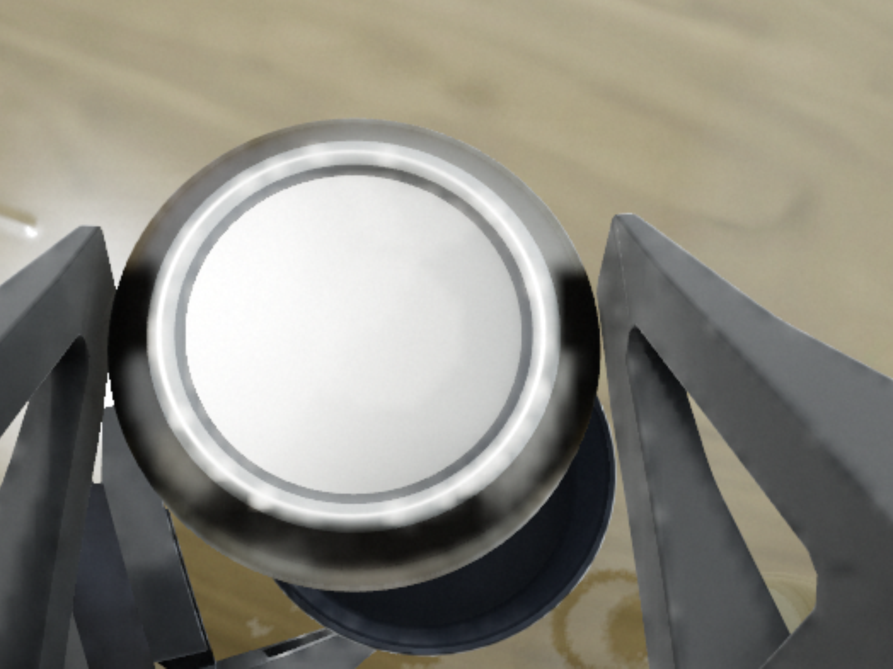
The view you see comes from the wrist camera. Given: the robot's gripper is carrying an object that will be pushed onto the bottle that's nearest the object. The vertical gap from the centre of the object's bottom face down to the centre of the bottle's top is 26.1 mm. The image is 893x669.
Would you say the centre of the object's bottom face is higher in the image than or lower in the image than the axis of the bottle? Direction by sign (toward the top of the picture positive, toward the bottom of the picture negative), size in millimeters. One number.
13.9
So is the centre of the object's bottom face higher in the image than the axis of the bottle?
Yes
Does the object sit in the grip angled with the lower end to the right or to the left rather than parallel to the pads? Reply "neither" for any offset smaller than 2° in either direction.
neither
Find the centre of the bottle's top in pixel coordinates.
(431, 472)
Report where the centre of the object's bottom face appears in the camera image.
(354, 350)
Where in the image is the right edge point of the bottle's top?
(618, 460)
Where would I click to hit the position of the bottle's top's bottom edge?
(434, 658)
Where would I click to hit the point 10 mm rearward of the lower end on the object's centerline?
(353, 331)
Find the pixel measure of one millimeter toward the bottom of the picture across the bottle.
6.2
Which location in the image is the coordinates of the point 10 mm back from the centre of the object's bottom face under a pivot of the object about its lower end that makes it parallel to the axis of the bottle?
(354, 331)
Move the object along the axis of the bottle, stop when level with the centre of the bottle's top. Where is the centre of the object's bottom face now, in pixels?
(354, 387)
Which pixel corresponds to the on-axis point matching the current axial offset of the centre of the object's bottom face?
(447, 451)
